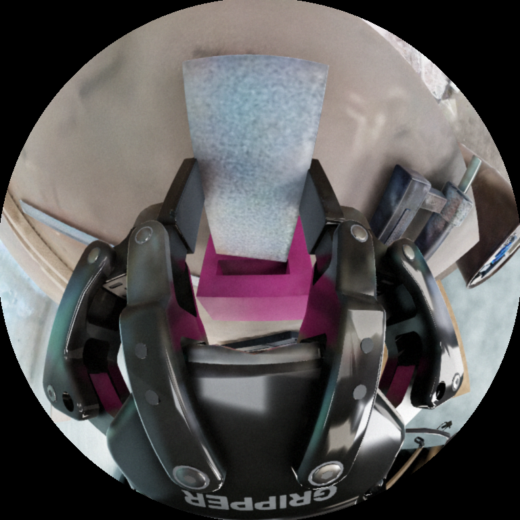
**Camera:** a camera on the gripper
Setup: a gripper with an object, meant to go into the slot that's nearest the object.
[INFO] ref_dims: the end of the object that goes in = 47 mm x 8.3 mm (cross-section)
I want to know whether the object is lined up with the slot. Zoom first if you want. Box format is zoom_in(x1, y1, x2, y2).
zoom_in(80, 30, 380, 330)
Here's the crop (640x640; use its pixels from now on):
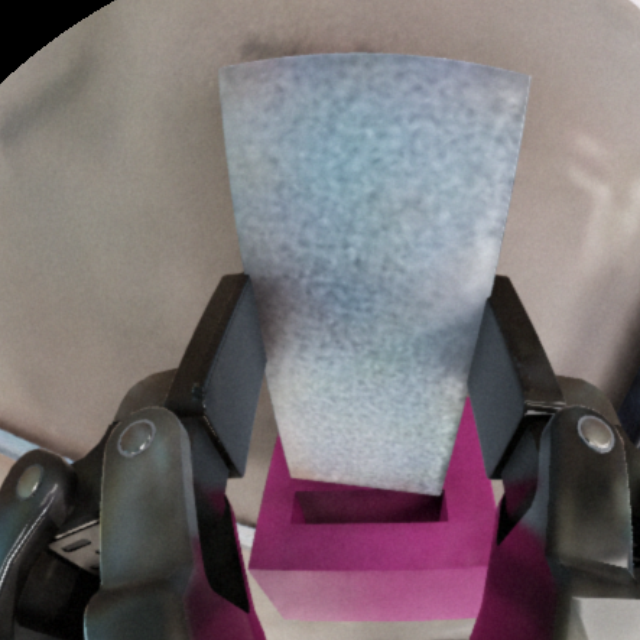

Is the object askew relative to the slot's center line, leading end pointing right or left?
Left

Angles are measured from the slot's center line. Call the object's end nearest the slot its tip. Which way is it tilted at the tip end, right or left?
left

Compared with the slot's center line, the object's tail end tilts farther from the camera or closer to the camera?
Closer

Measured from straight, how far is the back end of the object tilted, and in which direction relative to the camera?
4°, toward the camera

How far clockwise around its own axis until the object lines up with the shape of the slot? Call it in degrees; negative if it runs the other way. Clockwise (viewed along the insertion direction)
-7

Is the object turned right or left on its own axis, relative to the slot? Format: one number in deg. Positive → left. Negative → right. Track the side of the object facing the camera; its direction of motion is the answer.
7

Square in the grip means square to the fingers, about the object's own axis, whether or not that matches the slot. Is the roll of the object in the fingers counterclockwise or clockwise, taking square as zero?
Clockwise

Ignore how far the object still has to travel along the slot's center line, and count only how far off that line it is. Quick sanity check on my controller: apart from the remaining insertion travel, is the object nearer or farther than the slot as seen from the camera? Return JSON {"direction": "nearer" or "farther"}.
{"direction": "farther"}

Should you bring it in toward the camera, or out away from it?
In toward the camera

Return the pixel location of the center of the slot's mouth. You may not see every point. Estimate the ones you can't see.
(368, 506)

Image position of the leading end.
(366, 476)

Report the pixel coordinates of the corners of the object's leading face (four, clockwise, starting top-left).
(296, 458), (441, 475), (440, 496), (290, 479)

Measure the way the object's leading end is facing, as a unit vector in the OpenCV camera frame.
[-0.04, 0.56, 0.82]

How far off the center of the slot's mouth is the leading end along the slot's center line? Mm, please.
13.4 mm

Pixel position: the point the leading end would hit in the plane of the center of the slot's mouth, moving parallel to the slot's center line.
(368, 502)

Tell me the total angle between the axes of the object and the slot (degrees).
5°
